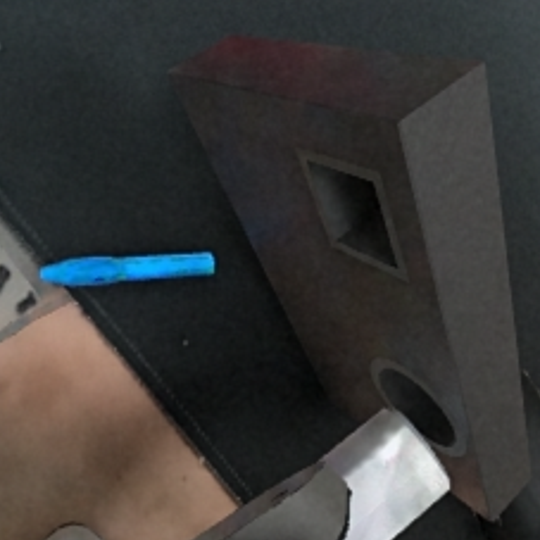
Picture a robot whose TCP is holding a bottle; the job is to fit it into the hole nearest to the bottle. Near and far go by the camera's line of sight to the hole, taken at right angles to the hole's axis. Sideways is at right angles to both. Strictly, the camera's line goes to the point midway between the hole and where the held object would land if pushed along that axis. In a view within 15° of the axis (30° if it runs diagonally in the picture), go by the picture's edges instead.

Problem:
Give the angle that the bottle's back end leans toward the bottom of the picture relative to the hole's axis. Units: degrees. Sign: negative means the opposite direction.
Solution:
-5
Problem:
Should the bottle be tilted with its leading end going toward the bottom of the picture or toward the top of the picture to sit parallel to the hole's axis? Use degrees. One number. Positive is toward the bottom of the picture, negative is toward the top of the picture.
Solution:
-5
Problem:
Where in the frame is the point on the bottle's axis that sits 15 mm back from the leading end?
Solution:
x=382, y=474
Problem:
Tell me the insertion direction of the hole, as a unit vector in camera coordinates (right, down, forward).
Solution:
[0.71, -0.62, 0.34]
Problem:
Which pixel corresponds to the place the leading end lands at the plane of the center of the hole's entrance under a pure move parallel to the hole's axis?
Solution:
x=435, y=428
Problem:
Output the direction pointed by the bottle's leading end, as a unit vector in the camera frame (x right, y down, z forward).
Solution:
[0.78, -0.60, 0.18]
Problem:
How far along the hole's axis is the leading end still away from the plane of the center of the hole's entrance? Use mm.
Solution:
6.5 mm
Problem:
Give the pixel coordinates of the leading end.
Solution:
x=420, y=442
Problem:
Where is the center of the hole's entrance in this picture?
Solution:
x=415, y=407
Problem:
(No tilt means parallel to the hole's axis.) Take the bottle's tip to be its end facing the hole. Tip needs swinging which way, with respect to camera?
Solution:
Away from the camera.
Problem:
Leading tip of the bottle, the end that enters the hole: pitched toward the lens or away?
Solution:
Toward the lens
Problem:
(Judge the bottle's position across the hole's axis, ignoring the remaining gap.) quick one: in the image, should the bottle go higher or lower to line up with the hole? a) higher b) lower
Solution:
a
